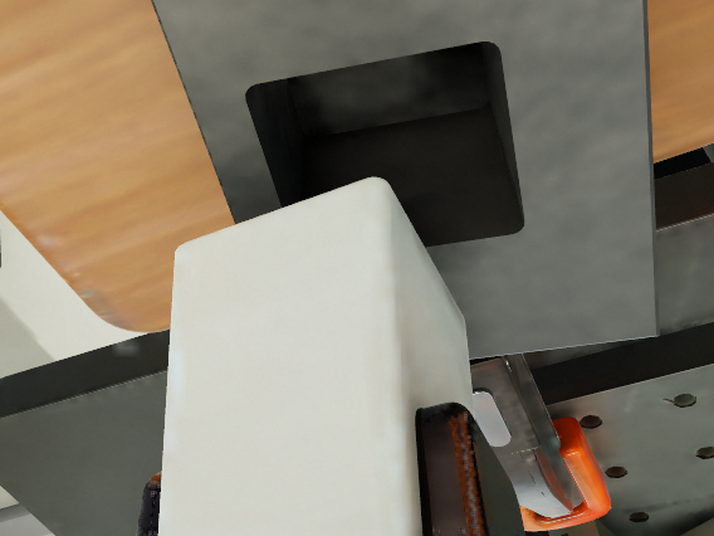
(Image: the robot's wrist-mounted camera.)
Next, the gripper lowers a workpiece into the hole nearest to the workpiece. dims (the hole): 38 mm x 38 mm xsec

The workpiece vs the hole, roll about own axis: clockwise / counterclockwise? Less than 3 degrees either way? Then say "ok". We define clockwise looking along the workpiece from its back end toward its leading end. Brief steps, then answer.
Across its leading end, its midline runs from (225, 314) to (427, 249)
Matched to the hole, that would run from (216, 299) to (434, 265)
So it's rolled about 12° counterclockwise
=> Counterclockwise
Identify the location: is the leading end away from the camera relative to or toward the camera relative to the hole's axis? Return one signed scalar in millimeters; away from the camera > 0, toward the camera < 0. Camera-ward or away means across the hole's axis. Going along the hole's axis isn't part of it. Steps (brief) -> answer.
Leading end at (322, 283), hole at (390, 162)
Gap along the axis ≈ 9.1 mm
Pushed straight in, it lands at (323, 242)
Its miss has a component of 77.1 px away from the camera
Scale that way ≈ 4.66 px/mm
Offset = 77.1 / 4.66 = 16.5 mm
=> 16.5
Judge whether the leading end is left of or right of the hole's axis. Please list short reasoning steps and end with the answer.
Leading end at (322, 283), hole at (390, 162)
Gap along the axis ≈ 9.1 mm
Pushed straight in, it lands at (323, 242)
Its miss has a component of 70.8 px left
Scale that way ≈ 6.19 px/mm
Offset = 70.8 / 6.19 = 11.4 mm
=> Left
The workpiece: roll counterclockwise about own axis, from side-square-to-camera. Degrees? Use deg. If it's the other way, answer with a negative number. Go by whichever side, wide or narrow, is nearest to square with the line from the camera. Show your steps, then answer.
Across its leading end, its midline runs from (225, 314) to (427, 249)
Square to the camera, that would run from (211, 284) to (435, 281)
So it's rolled about 24° counterclockwise
=> 24
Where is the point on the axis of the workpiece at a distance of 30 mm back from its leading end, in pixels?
(327, 460)
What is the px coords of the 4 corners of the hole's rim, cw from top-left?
(241, 86), (498, 38), (526, 232), (301, 265)
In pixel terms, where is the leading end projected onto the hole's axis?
(394, 202)
